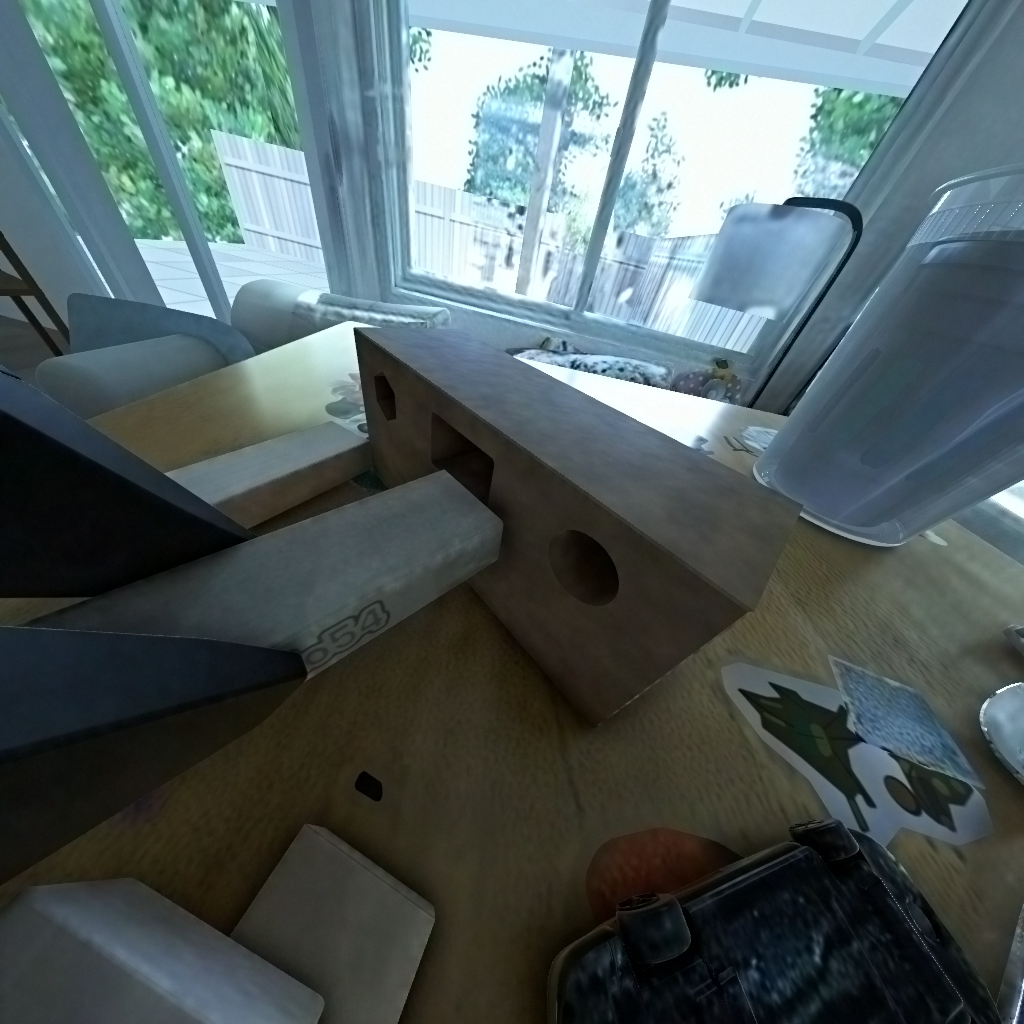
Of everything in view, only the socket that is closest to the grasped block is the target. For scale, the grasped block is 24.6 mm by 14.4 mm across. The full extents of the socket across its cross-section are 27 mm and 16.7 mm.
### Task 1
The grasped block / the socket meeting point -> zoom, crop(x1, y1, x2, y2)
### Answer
crop(140, 130, 710, 700)
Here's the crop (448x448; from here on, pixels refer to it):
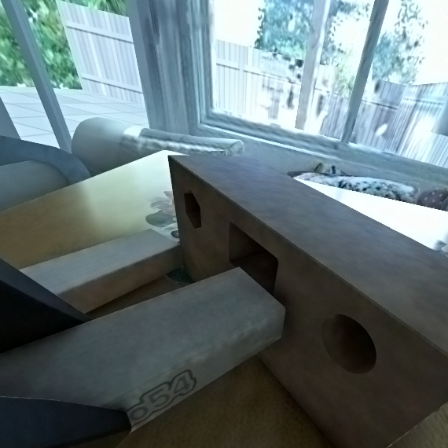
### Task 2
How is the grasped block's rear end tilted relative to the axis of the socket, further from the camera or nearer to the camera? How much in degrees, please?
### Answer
Further, 2°
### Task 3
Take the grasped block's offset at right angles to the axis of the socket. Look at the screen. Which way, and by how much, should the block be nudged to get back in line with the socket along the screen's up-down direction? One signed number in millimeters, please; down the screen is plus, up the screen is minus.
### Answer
-13.9 mm
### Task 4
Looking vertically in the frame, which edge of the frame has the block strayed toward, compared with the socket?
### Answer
The bottom edge
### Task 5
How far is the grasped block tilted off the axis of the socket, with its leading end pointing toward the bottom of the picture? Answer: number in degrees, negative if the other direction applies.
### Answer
-3
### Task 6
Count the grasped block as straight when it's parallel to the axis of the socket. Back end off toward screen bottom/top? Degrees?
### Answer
Toward screen bottom, 3°
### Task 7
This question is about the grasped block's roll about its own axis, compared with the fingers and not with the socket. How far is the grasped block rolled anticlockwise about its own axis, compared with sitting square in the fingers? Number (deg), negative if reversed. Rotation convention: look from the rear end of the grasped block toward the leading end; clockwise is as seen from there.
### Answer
0
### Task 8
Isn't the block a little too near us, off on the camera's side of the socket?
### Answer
Yes
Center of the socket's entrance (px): [250, 260]
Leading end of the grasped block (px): [259, 301]
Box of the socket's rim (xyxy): [228, 220, 279, 302]
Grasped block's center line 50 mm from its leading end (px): [71, 393]
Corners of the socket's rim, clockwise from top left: [229, 220], [279, 259], [271, 302], [228, 261]
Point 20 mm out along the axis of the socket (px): [192, 277]
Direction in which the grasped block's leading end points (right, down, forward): [0.73, -0.39, 0.56]
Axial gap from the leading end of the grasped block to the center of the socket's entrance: 3.1 mm
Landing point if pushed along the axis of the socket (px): [267, 298]
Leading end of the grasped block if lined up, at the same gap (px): [242, 263]
